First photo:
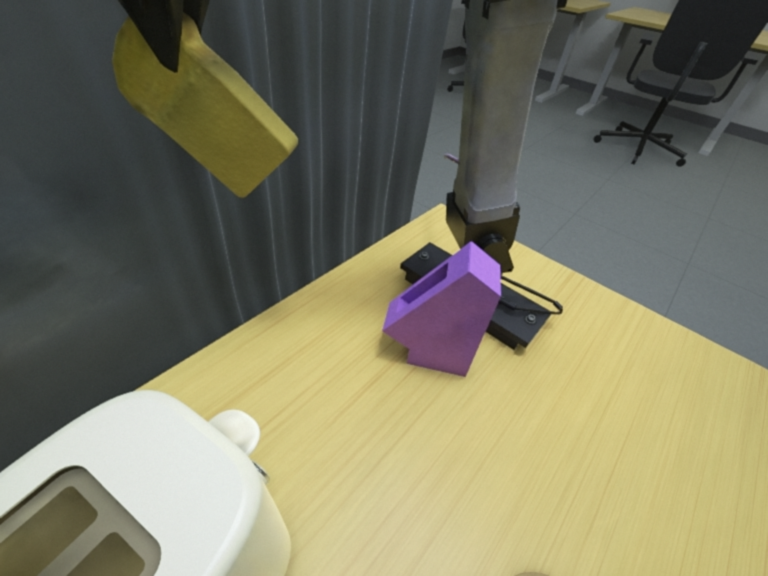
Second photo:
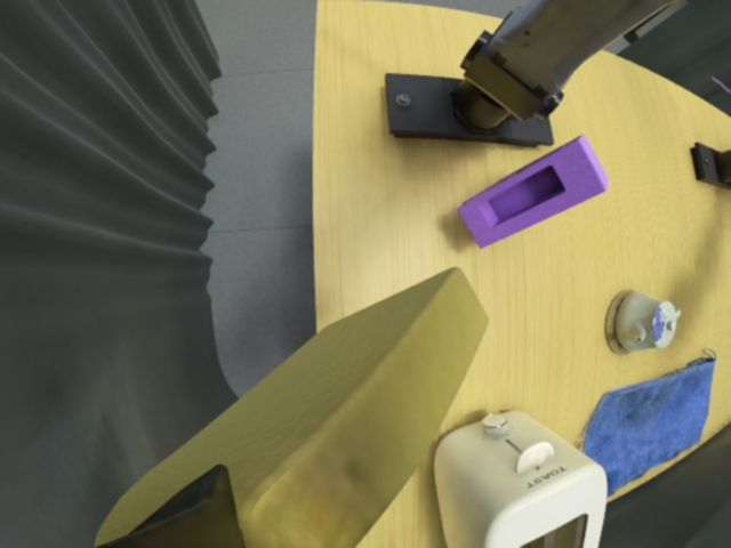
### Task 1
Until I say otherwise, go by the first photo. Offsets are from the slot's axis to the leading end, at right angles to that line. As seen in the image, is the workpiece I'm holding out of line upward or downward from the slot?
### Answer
upward
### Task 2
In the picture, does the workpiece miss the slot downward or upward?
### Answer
It misses upward in the picture.
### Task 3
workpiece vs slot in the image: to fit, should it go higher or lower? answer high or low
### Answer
low
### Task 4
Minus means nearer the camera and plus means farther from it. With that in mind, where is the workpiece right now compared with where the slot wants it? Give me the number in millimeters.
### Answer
-5.3 mm
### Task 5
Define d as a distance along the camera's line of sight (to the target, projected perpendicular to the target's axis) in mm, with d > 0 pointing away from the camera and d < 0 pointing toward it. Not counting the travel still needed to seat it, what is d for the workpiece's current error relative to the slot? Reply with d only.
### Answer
-5.3
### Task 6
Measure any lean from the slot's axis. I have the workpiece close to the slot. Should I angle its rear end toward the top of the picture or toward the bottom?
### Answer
Bottom
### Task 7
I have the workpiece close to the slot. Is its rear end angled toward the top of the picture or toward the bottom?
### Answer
Top
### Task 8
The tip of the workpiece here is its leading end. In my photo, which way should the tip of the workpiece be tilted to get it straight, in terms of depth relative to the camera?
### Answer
Toward the camera
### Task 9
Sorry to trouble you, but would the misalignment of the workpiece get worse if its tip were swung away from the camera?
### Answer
Yes
